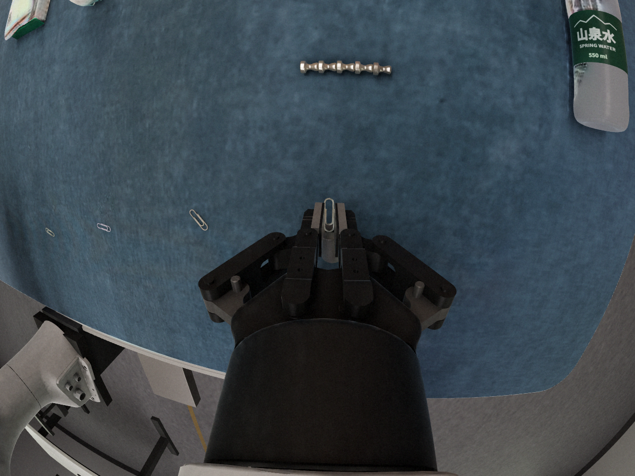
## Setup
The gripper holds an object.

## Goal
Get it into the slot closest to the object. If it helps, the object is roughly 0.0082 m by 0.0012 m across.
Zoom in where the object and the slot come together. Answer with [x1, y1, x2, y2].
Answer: [280, 170, 380, 270]
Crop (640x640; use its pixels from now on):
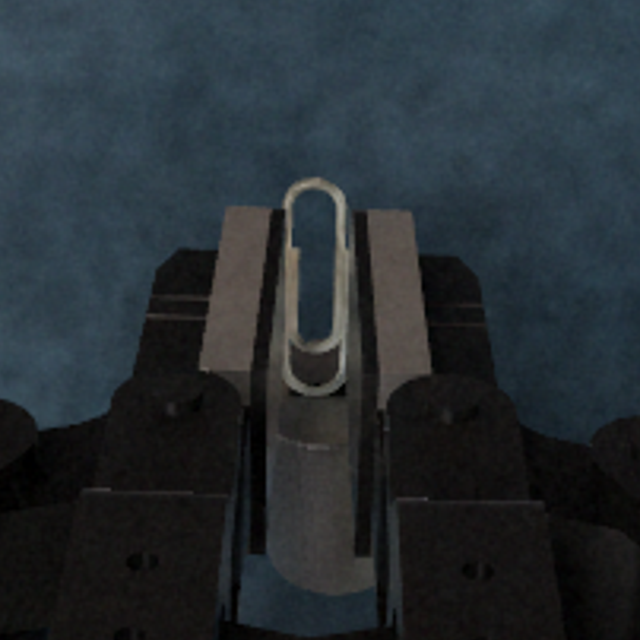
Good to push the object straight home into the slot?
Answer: No. Swing the object's tail end 5 degrees left and 11 degrees toward the camera, pivoting on its leading end. Shift the object 2 mm right and 1 mm away from the camera. Then slide it straight in.
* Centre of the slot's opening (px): [327, 390]
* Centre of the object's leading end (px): [313, 394]
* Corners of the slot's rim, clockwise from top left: [288, 382], [367, 382], [366, 397], [287, 397]
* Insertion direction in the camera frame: [0.08, 0.70, 0.71]
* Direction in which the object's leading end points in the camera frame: [0.00, 0.83, 0.56]
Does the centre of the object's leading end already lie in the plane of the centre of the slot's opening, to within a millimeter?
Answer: Yes
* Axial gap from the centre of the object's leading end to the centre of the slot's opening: 1 mm
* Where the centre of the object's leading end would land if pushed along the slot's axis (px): [314, 399]
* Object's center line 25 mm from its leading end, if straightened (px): [300, 232]
